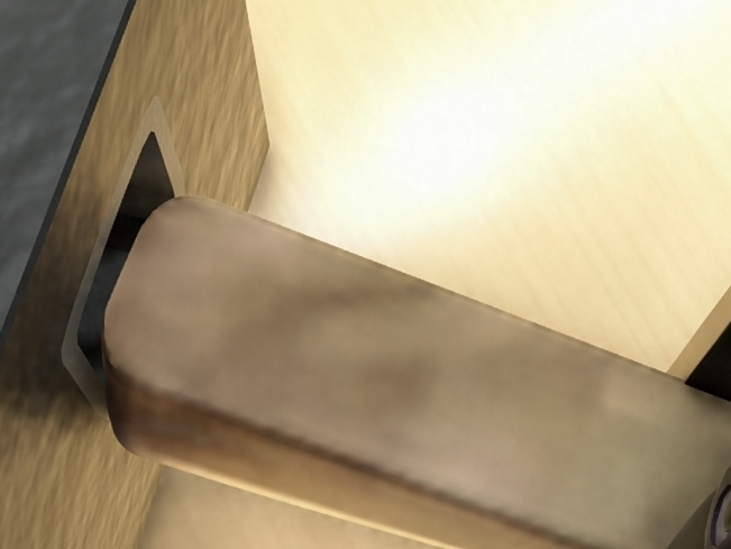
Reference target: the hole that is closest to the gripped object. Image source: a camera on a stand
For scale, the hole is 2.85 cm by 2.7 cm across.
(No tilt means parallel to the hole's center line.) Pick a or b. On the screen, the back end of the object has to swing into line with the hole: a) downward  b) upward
b

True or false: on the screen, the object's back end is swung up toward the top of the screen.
False

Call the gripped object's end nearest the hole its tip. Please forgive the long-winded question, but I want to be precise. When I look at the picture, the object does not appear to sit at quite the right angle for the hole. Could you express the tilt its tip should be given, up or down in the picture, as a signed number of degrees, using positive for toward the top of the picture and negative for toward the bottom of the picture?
-2°

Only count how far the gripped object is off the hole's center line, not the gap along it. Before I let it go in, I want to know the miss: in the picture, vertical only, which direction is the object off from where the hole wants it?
Down

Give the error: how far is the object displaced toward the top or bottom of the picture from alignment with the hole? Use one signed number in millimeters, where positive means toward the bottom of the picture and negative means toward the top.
+5.7 mm

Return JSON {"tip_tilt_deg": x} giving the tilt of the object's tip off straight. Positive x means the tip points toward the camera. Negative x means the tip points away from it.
{"tip_tilt_deg": 3}

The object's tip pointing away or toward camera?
toward

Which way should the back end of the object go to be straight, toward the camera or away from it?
Toward the camera, by 3°.

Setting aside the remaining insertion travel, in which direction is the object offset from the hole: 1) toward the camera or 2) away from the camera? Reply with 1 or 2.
1

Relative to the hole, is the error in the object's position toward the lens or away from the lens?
Toward the lens

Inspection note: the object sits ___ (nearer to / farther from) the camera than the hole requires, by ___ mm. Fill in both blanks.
Nearer to, 4.6 mm
